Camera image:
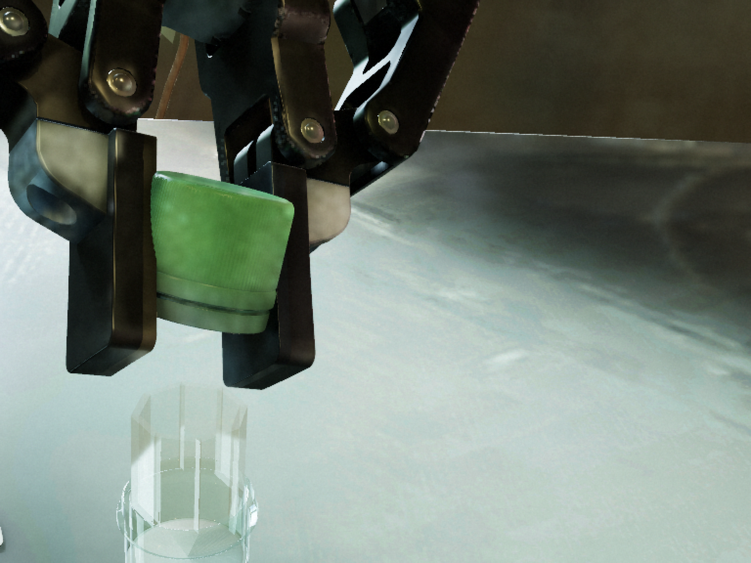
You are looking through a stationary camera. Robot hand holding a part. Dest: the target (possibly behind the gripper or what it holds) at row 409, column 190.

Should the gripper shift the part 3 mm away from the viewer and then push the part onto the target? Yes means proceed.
No. That move goes the wrong way. Tilt the part's top 12 deg to the left and 16 deg toward the viewer, pivoting on its bottom. Move the part 3 mm toward the viewer. Then slide it straight on.
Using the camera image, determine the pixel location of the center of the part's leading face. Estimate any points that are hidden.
[195, 314]
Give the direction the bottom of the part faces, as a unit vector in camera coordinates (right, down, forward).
[-0.24, 0.96, 0.11]
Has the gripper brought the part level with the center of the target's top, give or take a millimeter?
No
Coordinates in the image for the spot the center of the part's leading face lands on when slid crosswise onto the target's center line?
[191, 322]
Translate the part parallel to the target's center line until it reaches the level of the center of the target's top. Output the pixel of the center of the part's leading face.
[193, 400]
